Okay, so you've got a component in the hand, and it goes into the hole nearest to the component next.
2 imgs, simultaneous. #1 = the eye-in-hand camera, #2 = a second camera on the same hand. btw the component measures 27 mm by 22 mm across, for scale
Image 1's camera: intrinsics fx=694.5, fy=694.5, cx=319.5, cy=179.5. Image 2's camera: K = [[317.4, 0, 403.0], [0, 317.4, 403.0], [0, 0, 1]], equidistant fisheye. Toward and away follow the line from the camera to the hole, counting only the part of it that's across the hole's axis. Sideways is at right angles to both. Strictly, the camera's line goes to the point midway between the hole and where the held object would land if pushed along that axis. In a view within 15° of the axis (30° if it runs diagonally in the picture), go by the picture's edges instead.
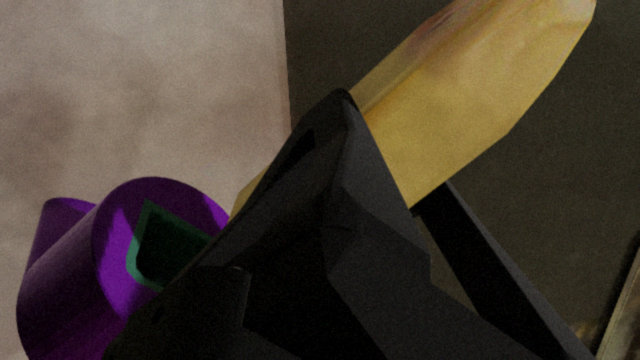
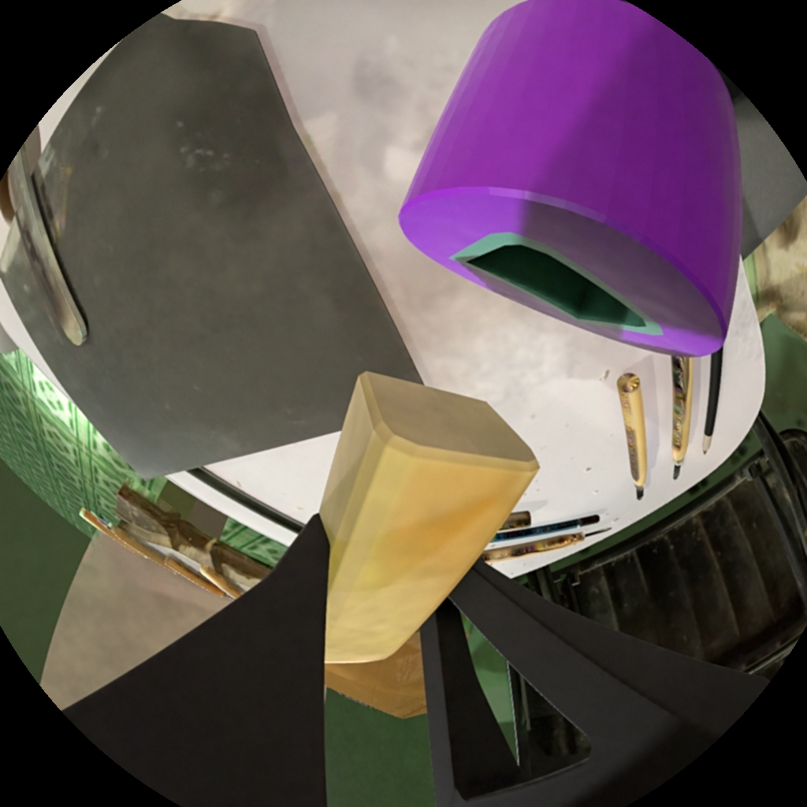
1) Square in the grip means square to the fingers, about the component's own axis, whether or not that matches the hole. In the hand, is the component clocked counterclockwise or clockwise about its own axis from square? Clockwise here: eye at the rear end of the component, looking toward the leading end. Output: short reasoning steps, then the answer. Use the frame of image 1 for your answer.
Across its leading end, its midline runs from [227, 218] to [301, 274]
Square in the fingers, that would run from [226, 222] to [302, 269]
So it's rolled about 8° clockwise
=> Clockwise

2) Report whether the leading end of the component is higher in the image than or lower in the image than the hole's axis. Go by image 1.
Lower

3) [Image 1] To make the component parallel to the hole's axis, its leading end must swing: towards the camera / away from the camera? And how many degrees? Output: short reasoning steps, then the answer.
Leading end at [265, 247]
50 mm back along its center line: [396, 137]
If it were straight, that would be at [399, 156]
The difference has a component of 10.1 px away from the camera
At about 1.93 px/mm, that's 10.1 / 1.93 = 5.2 mm
Its rear end leans asin(5.2 / 50) = 6° that way, so its leading end points towards the camera
=> Away, 6 degrees

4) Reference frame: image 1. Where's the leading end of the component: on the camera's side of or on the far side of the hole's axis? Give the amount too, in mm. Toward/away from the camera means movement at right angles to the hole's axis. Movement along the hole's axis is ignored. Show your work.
Image 1: leading end at [265, 247], hole at [182, 260]
Image 2: leading end at [453, 416], hole at [558, 289]
Let g be the gap along the axis, d the offset away from image 1's camera, and s the offset downward in image 1
s ≈ 10.3 mm
In image 1 it looks 20.0 mm out along the axis: 0.68 g + 0.73 d - 0.03 s = 20.0
In image 2 it looks 22.8 mm out along the axis: 0.97 g + 0.11 d - 0.23 s = 22.8
Solving: g = 25.5 mm, d = 4.1 mm
=> Far side, 4.1 mm

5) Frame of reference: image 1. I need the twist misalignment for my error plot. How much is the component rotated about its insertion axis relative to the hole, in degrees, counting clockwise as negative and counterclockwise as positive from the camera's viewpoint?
-10°

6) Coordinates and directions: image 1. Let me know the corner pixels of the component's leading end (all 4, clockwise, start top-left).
[236, 195], [306, 250], [296, 301], [218, 243]

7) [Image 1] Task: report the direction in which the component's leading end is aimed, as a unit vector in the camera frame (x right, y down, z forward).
[-0.67, 0.58, 0.47]

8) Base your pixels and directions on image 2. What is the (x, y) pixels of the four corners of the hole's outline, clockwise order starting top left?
[465, 261], [520, 238], [656, 330], [577, 318]

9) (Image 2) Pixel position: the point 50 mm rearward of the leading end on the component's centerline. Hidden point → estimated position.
[365, 592]

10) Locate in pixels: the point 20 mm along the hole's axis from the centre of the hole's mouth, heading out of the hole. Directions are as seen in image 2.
[517, 398]

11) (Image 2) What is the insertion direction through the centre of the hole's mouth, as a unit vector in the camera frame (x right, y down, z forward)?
[0.33, -0.91, -0.24]

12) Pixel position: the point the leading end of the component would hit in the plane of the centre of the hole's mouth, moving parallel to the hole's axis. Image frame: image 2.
[512, 259]

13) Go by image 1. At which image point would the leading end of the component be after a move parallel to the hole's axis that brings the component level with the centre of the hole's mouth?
[210, 284]
